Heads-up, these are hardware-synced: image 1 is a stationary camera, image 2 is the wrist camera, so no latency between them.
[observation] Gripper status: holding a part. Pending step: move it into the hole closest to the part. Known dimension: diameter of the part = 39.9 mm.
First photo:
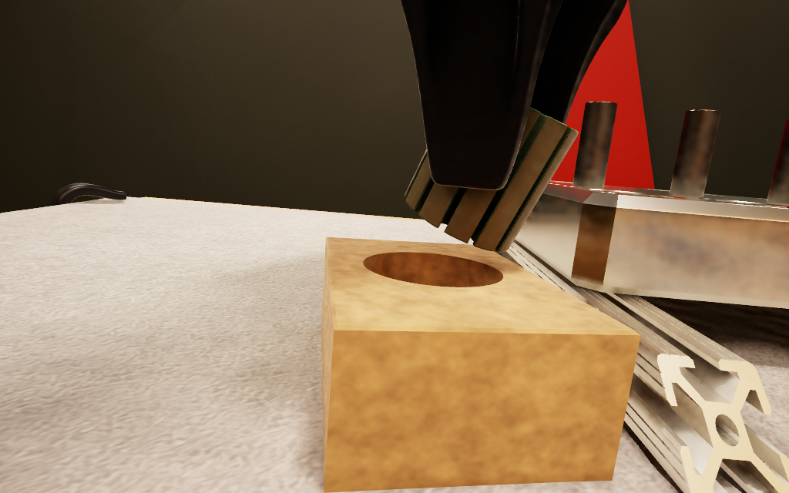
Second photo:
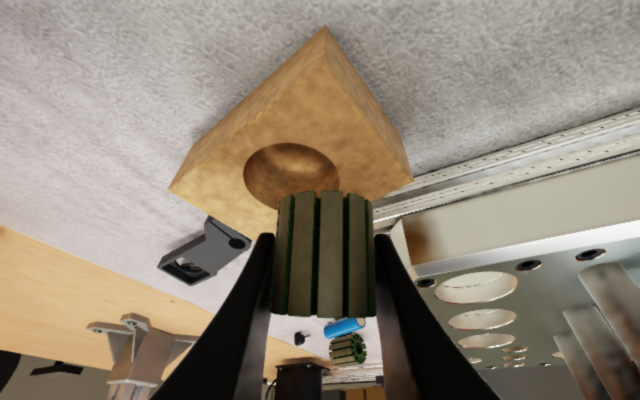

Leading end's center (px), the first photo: (456, 220)
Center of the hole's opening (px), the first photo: (432, 267)
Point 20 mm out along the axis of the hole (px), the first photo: (438, 205)
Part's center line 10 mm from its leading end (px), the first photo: (470, 195)
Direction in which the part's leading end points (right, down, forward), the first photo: [-0.41, 0.84, 0.36]
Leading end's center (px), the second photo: (325, 206)
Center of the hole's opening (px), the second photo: (291, 182)
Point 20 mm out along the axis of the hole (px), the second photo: (287, 216)
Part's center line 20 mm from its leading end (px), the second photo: (324, 253)
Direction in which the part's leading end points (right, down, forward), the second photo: [0.03, -0.95, 0.32]
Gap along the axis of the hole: 14.0 mm
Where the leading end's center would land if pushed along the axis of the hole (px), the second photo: (325, 183)
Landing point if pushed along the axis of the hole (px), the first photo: (452, 259)
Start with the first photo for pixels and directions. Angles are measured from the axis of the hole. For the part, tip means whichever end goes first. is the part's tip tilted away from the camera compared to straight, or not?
yes
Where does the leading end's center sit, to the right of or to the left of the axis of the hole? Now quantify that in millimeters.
6.3 mm right
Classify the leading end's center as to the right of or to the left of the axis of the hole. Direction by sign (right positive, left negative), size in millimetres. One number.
+6.3
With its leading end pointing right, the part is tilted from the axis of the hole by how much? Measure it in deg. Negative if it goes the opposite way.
-21
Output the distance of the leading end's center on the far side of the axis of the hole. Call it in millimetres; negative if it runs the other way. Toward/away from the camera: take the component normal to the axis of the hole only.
+14.6
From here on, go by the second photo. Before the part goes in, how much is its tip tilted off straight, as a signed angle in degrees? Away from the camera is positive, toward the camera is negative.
-23°
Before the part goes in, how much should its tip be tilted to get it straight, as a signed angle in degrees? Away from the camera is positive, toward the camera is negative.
+23°
